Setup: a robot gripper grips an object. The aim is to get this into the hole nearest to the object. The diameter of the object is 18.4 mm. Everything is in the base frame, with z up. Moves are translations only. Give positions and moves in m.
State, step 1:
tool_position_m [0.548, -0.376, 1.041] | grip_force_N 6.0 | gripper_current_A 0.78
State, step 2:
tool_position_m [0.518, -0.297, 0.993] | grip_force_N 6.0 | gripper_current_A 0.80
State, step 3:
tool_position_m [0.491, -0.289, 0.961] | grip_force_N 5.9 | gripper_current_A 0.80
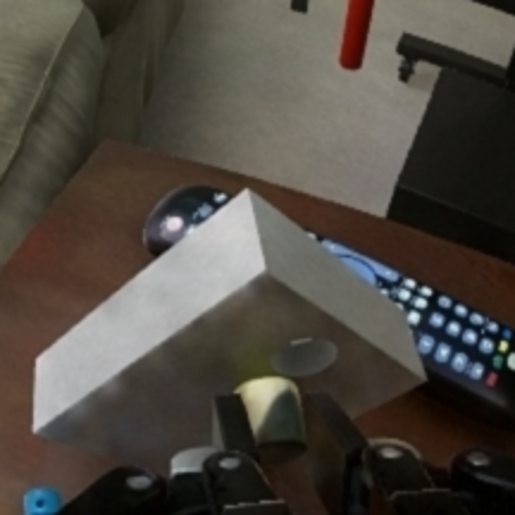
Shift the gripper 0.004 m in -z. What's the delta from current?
[0.000, 0.000, -0.004]
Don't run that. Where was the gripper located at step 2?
[0.518, -0.297, 0.993]
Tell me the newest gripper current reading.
0.80 A
